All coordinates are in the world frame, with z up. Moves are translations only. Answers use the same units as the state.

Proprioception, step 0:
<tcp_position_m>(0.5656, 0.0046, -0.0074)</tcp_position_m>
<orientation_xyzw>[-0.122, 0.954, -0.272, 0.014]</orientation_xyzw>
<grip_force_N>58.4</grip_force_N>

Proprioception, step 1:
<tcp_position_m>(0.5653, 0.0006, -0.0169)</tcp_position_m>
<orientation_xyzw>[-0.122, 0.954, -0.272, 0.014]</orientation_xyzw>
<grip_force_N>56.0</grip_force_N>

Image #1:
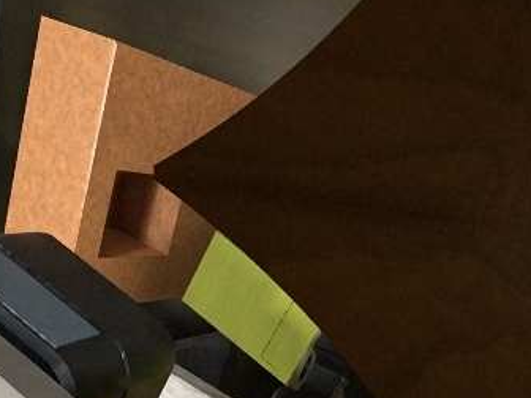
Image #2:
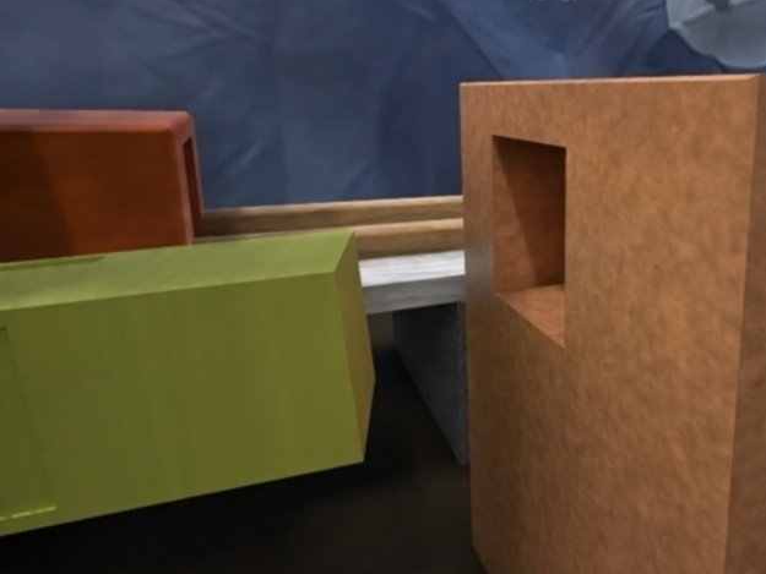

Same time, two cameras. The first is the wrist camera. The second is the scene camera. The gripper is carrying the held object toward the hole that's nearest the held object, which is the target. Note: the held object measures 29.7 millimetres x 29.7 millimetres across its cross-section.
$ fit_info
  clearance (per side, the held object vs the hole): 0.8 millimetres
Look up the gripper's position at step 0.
(0.5656, 0.0046, -0.0074)

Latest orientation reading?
[-0.122, 0.954, -0.272, 0.014]

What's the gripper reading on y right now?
0.0006

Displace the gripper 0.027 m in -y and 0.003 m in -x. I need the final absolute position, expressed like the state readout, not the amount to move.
(0.5623, -0.0264, -0.0169)
